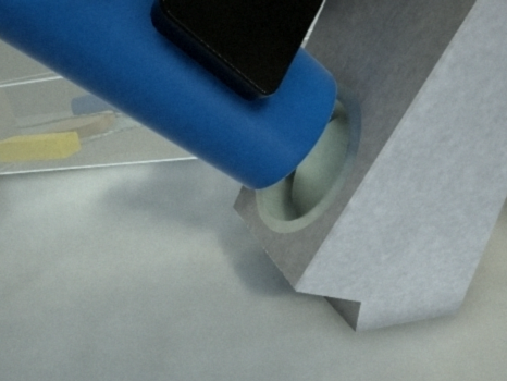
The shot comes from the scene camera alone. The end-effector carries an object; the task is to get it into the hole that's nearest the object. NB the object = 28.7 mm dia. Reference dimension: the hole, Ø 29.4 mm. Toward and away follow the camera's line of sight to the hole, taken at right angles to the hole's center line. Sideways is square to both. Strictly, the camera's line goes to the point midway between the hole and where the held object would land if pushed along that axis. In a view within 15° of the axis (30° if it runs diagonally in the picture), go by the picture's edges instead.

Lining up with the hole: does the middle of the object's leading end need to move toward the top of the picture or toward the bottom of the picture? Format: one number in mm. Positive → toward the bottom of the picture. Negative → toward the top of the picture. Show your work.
Leading end at (284, 134), hole at (298, 161)
Gap along the axis ≈ 5.7 mm
Pushed straight in, it lands at (304, 142)
Its miss has a component of 19.8 px toward the top of the picture
Scale that way ≈ 4.58 px/mm
Offset = 19.8 / 4.58 = 4.3 mm
So: 4.3
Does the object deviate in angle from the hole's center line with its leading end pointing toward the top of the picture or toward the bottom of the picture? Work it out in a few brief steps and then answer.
Leading end at (284, 134)
30 mm back along its center line: (172, 53)
If it were straight, that would be at (161, 87)
The difference has a component of 37.1 px toward the top of the picture
At about 5.79 px/mm, that's 37.1 / 5.79 = 6.4 mm
Its tail end leans asin(6.4 / 30) = 12° that way, so its leading end points toward the bottom of the picture
So: down
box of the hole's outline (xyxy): [261, 96, 348, 221]
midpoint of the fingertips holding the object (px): (181, 84)
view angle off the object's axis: 63 deg
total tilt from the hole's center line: 13 deg
